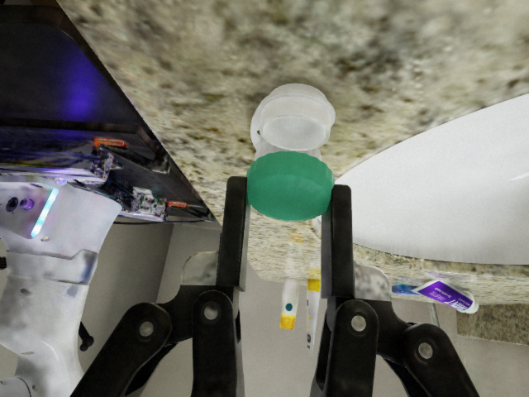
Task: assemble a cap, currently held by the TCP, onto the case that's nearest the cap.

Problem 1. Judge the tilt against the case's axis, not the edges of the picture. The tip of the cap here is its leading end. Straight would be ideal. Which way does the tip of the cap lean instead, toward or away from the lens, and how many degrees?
Away from the lens, 15°

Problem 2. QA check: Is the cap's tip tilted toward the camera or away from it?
The tip is tilted 15° away from the camera.
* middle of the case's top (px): [293, 134]
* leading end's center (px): [290, 180]
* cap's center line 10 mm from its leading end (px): [287, 203]
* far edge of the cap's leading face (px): [287, 204]
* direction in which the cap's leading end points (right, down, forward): [0.13, -0.82, 0.56]
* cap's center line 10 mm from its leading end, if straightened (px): [286, 206]
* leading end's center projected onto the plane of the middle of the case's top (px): [295, 134]
